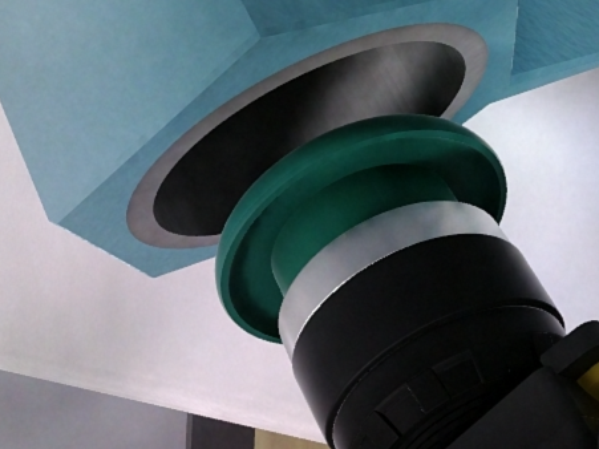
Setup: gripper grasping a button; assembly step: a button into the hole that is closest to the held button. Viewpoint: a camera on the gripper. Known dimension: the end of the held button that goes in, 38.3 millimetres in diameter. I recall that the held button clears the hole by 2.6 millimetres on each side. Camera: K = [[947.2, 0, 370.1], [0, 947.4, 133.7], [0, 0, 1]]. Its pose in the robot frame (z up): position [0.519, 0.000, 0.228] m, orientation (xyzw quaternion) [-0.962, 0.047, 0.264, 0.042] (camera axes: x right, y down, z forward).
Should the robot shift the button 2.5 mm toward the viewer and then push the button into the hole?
No. Swing the button's rear end 21.2° away from the viewer, pivoting on its leading end. Then make that move, and slide it straight in.

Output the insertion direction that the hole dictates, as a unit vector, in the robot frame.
[-0.47, 0.88, 0.00]

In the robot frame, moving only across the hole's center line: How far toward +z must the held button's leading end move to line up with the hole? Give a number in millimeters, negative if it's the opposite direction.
2.2
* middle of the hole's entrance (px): (315, 146)
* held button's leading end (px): (351, 212)
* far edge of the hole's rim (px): (339, 191)
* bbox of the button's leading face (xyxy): [217, 106, 474, 304]
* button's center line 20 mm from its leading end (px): (417, 338)
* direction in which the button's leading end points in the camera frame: [-0.39, -0.65, 0.65]
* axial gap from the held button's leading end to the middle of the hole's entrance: 9.1 mm
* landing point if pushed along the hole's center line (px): (319, 152)
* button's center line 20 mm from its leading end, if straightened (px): (426, 355)
